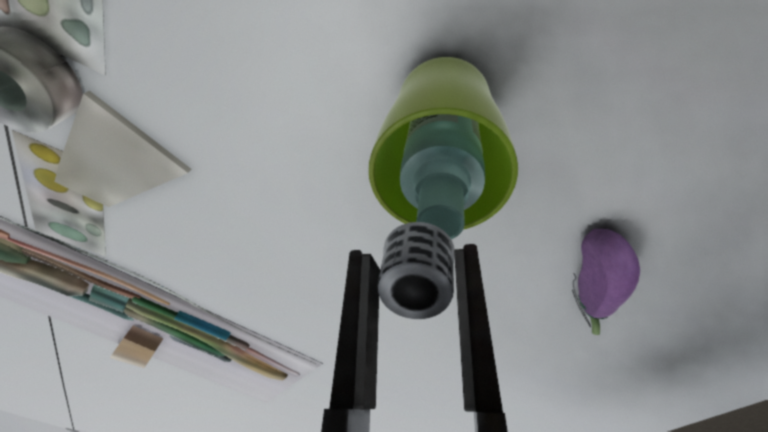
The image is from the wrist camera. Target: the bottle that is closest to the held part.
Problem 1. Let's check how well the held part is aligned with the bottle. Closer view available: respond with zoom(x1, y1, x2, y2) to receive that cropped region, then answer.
zoom(330, 160, 490, 320)
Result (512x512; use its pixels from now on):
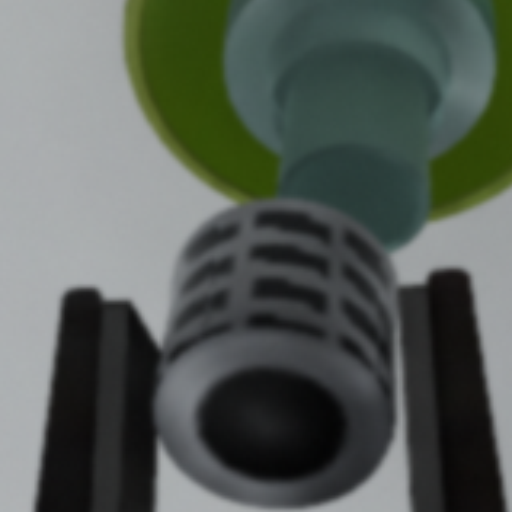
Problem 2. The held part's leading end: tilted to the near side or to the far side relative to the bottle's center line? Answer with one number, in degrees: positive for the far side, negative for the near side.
10
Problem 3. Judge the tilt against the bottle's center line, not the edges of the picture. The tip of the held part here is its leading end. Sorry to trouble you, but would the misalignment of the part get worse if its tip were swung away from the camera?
Yes
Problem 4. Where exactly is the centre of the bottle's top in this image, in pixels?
[352, 204]
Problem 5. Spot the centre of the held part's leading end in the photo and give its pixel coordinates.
[284, 295]
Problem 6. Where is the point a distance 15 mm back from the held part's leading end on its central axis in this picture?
[276, 375]
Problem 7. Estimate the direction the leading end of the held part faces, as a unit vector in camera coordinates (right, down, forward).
[0.14, -0.50, 0.85]
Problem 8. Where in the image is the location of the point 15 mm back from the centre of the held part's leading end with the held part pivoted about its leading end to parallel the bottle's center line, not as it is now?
[275, 391]
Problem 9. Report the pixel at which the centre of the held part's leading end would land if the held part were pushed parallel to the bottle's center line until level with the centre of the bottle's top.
[292, 200]
